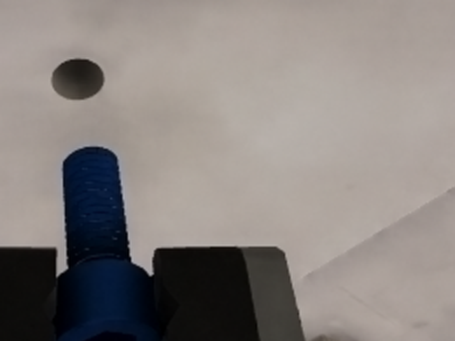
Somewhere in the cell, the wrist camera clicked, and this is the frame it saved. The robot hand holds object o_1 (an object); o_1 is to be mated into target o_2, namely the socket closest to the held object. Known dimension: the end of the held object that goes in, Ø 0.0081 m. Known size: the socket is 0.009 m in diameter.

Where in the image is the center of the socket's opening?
(77, 80)
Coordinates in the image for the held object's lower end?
(90, 163)
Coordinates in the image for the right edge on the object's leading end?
(118, 161)
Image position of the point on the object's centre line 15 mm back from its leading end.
(98, 251)
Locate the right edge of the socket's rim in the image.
(103, 78)
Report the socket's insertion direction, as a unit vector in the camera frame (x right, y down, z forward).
[-0.10, -0.64, 0.76]
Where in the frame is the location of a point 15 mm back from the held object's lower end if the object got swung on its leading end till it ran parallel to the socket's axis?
(98, 247)
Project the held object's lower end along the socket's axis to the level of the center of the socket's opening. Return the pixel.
(80, 65)
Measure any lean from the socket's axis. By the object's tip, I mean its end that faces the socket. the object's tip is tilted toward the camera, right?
yes
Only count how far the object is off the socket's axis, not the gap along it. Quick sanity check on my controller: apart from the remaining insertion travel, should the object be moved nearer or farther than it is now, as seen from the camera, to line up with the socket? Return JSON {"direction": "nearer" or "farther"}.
{"direction": "farther"}
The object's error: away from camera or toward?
Toward the camera.
